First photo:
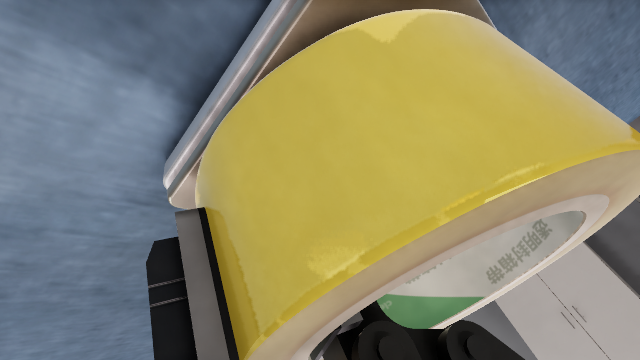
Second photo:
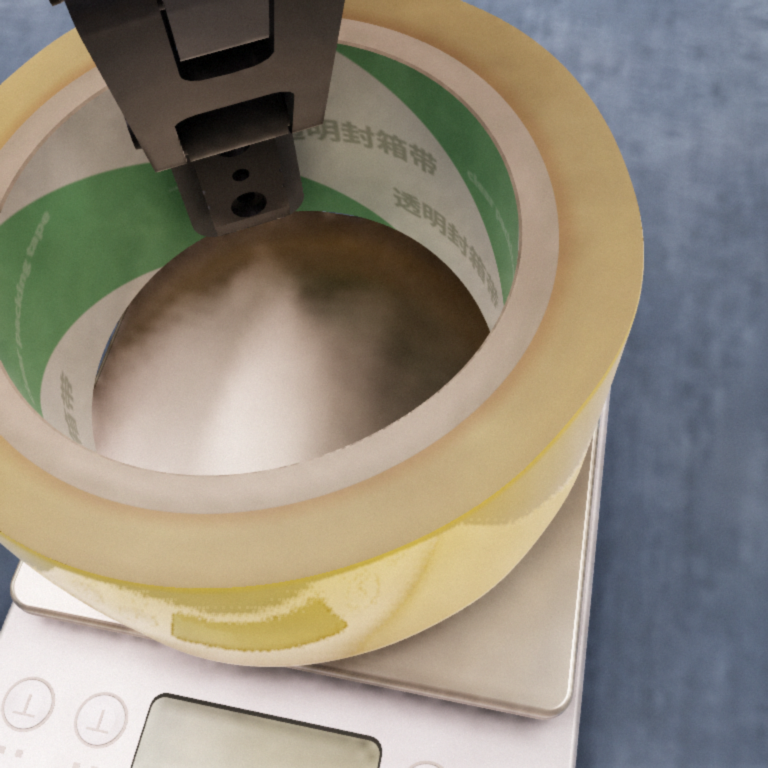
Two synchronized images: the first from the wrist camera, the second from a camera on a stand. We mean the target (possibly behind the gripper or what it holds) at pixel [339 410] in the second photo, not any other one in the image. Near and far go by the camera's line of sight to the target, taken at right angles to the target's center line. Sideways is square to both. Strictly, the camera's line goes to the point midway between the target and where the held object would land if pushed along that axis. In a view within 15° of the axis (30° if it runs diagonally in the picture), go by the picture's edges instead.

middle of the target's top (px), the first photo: (368, 140)
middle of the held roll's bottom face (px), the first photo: (363, 170)
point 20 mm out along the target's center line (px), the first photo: (397, 180)
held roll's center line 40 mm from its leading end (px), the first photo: (428, 275)
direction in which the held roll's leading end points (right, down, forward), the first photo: [-0.37, -0.74, 0.56]
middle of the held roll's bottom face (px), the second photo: (300, 376)
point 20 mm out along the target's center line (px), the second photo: (332, 357)
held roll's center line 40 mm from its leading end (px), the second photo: (265, 251)
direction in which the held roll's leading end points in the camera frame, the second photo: [0.05, 0.47, 0.88]
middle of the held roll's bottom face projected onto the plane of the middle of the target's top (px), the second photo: (305, 398)
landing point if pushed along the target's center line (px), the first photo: (352, 153)
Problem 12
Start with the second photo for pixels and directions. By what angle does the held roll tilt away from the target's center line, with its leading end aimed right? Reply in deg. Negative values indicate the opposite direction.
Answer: 2
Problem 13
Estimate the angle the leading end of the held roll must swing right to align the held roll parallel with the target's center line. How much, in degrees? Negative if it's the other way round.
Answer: -2
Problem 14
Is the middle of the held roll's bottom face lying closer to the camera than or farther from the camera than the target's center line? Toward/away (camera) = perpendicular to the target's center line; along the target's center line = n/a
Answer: farther
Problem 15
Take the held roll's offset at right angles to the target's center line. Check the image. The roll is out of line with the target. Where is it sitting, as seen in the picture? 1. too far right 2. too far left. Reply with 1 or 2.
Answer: 2
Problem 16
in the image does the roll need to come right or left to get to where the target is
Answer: right
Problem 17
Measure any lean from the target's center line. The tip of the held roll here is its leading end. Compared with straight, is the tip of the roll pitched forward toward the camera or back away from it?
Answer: The tip is pitched back away from the camera.
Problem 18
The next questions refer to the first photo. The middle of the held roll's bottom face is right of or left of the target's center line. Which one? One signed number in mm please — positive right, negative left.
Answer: -7
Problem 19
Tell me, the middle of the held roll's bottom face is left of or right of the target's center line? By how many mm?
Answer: left, 7 mm
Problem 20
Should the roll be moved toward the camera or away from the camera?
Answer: toward the camera
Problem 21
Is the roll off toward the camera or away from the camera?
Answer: away from the camera
